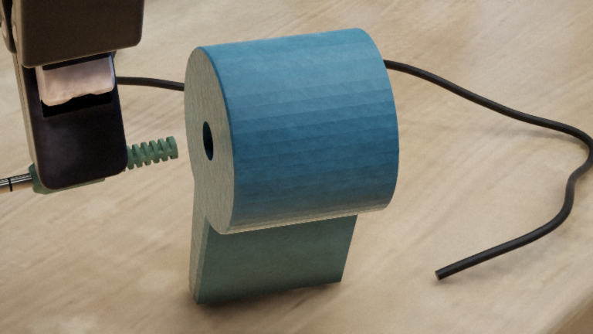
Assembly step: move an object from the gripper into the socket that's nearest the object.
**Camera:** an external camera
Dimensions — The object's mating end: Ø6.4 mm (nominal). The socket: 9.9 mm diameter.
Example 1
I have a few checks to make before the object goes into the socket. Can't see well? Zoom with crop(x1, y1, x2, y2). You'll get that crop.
crop(110, 90, 230, 210)
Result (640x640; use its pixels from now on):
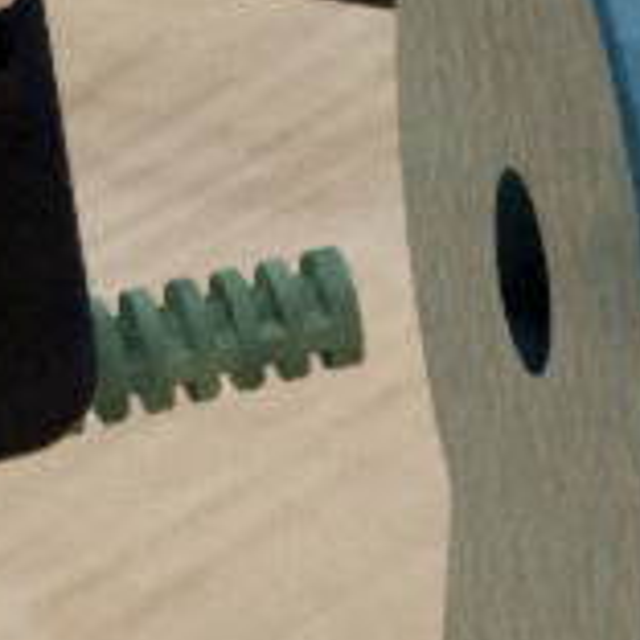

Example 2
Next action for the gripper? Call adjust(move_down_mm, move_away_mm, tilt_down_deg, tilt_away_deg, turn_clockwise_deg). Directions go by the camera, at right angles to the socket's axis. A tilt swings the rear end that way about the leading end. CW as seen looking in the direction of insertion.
adjust(-0.4, 0.4, -5, -2, 0)
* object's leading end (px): [348, 304]
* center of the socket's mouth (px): [522, 272]
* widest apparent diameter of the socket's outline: 212 px
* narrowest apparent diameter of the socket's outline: 50 px
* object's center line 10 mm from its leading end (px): [141, 351]
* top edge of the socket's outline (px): [508, 167]
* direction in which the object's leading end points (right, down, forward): [0.94, -0.22, 0.25]
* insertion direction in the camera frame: [0.95, -0.13, 0.28]
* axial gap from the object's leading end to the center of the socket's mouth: 9 mm
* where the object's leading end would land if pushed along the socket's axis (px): [525, 280]
